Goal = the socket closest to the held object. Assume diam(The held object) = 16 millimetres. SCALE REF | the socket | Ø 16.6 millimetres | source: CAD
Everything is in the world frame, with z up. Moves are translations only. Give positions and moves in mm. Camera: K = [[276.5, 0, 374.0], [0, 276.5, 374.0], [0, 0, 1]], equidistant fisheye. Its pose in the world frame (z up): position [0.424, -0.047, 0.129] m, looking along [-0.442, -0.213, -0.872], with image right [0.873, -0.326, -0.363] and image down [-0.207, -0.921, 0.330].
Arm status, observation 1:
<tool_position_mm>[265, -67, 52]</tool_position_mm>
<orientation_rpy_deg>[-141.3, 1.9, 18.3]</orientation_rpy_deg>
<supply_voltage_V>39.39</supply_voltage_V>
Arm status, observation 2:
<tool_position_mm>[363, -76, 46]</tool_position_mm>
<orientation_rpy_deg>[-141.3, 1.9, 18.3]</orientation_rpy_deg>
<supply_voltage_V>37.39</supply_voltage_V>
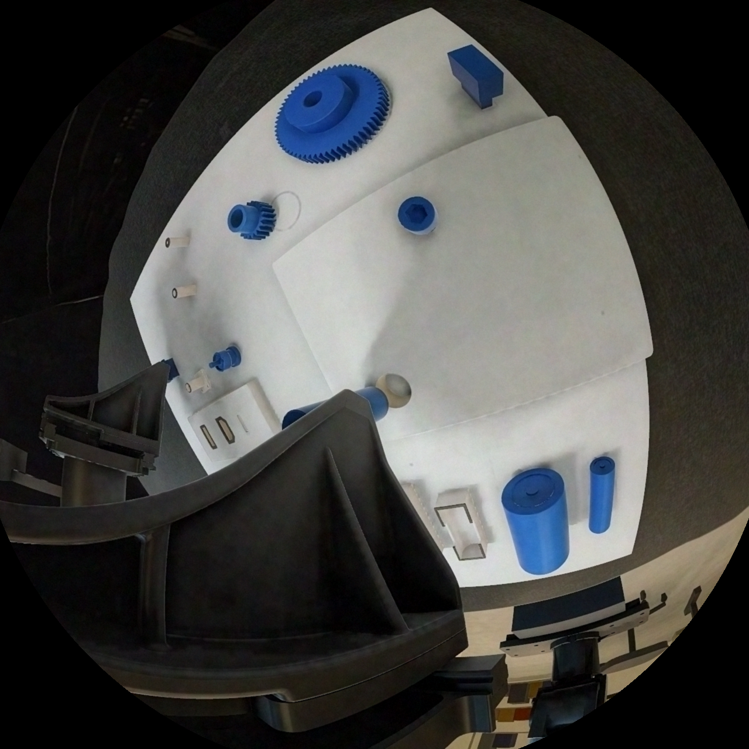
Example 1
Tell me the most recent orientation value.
[-141.3, 1.9, 18.3]
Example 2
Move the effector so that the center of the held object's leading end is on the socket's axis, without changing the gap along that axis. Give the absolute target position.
[373, -73, 46]
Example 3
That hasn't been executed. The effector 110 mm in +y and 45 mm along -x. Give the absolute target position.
[318, 34, 46]
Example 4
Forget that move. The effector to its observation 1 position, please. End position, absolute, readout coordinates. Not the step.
[265, -67, 52]
